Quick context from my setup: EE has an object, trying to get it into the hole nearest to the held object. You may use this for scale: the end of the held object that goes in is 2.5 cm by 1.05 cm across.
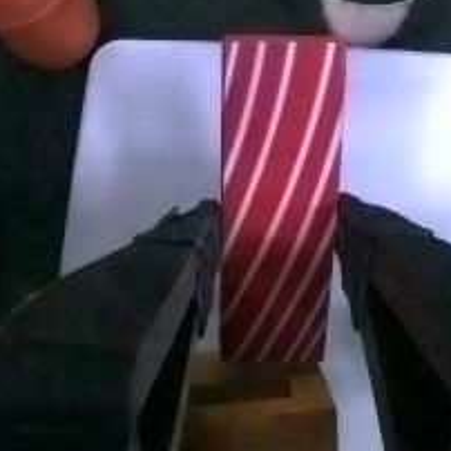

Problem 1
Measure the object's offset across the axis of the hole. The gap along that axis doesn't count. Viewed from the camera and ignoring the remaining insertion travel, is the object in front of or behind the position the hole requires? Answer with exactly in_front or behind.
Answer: behind
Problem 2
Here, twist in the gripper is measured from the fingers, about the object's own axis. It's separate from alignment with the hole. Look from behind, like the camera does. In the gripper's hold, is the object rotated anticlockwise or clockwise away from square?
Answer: It's rotated anticlockwise by 5 degrees.
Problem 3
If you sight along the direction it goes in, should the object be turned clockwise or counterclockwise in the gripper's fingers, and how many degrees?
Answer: Clockwise, 5 degrees
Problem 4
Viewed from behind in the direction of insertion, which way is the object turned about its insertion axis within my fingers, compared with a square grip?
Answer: Anticlockwise
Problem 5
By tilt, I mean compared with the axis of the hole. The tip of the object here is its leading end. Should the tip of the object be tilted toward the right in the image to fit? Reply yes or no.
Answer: yes
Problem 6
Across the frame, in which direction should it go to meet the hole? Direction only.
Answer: left
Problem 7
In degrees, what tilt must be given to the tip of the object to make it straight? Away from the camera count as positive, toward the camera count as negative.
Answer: -13°
